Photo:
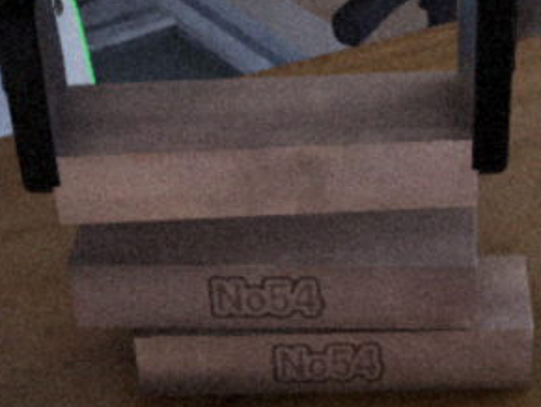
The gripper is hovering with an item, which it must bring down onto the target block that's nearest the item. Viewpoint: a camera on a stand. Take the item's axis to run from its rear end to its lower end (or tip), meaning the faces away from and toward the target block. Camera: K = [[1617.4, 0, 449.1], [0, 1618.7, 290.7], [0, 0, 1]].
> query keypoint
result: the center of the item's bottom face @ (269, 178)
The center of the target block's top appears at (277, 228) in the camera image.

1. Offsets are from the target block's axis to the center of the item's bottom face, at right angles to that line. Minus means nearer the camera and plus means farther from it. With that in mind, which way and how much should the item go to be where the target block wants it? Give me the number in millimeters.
-1.9 mm
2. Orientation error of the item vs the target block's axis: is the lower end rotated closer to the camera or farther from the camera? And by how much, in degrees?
farther, 1.4°
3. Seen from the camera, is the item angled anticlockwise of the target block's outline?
Yes
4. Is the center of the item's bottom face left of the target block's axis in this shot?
yes
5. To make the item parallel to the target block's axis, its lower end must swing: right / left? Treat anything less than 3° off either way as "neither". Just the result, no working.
neither
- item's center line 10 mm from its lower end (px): (266, 132)
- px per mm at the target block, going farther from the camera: 3.0
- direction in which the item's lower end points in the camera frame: [-0.01, 0.79, 0.61]
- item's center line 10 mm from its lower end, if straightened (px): (266, 131)
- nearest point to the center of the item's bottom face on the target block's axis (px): (273, 183)
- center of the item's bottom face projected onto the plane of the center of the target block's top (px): (273, 222)
